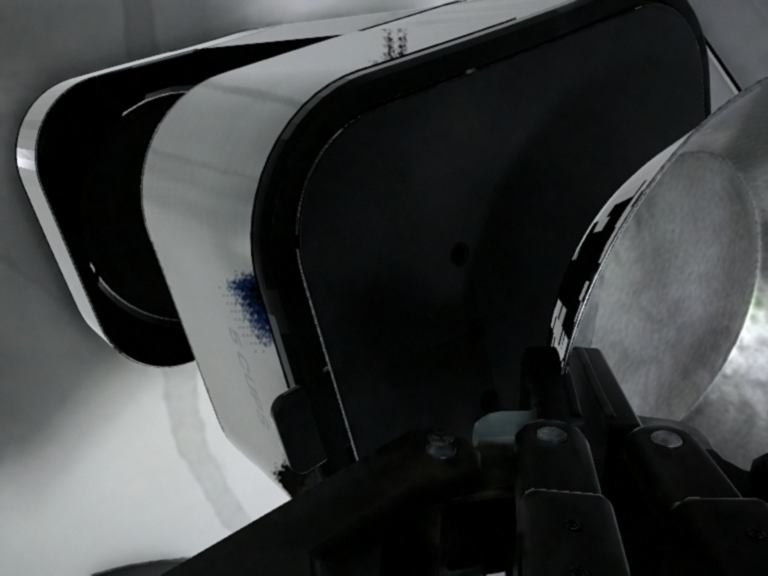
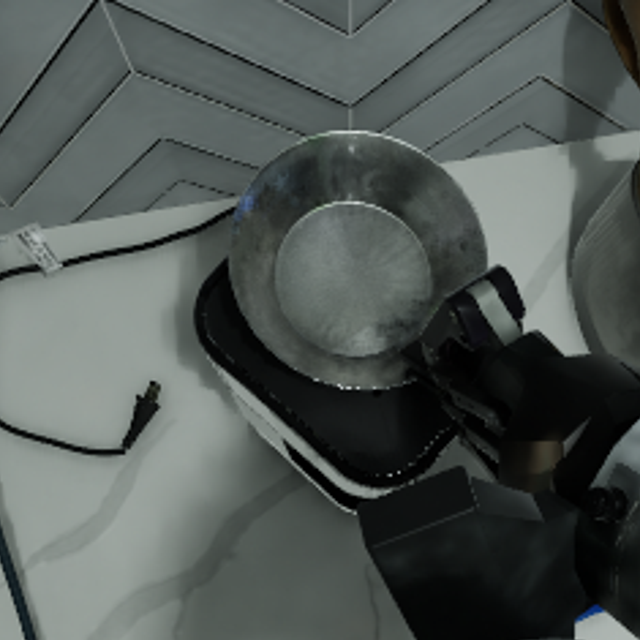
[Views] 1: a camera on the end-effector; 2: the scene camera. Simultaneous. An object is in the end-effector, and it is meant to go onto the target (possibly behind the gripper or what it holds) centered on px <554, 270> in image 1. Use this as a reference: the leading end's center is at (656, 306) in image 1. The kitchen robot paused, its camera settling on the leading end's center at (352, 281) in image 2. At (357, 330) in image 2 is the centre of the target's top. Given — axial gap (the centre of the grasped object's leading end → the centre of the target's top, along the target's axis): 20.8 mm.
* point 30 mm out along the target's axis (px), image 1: (647, 292)
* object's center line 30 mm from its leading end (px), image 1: (759, 345)
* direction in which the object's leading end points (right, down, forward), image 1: [-0.57, -0.30, 0.76]
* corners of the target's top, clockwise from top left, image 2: (330, 159), (536, 334), (383, 506), (178, 326)
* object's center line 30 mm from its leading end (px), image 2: (359, 257)
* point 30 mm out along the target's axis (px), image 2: (357, 312)
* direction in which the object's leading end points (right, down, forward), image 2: [-0.10, 0.09, 0.99]
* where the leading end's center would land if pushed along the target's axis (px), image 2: (352, 294)
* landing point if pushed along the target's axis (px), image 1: (595, 291)

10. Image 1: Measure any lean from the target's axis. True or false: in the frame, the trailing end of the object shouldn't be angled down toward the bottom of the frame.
True

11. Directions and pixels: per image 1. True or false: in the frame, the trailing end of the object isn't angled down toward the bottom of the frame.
False

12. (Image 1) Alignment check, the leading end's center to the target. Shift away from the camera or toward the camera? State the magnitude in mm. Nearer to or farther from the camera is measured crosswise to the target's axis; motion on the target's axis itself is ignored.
toward, 20.9 mm

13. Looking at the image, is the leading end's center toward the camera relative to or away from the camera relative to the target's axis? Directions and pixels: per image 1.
away

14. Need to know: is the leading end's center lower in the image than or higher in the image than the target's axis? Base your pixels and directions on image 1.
lower
